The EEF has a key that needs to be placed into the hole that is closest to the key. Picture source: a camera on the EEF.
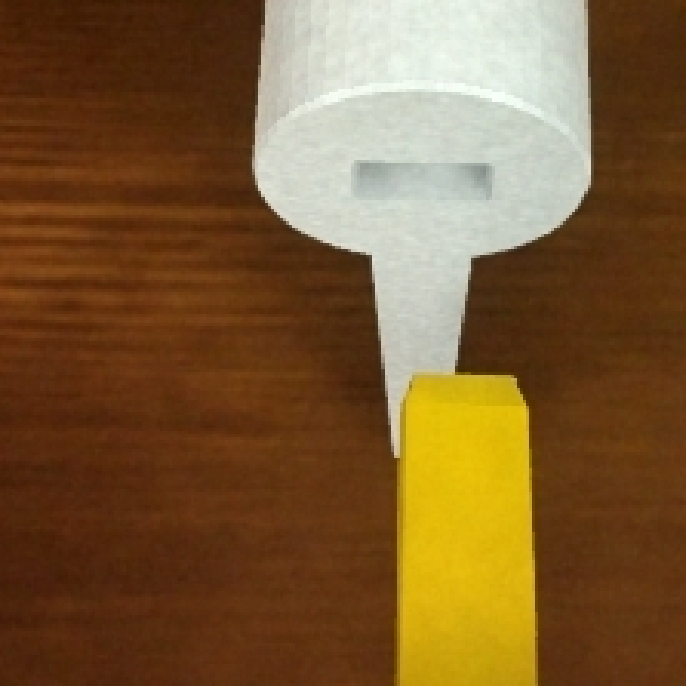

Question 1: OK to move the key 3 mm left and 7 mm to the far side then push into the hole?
No. Swing the key's back end 10° to the far side, pivoting on its leading end. Twist it 3° counterclockwise, as seen from its back end. Then make that move, and slide it straight in.
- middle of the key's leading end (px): (462, 378)
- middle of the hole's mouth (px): (422, 181)
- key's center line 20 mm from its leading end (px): (466, 666)
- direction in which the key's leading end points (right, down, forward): [-0.03, -0.77, 0.64]
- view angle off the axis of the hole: 59°
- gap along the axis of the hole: 19 mm
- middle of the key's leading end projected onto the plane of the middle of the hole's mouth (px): (465, 128)
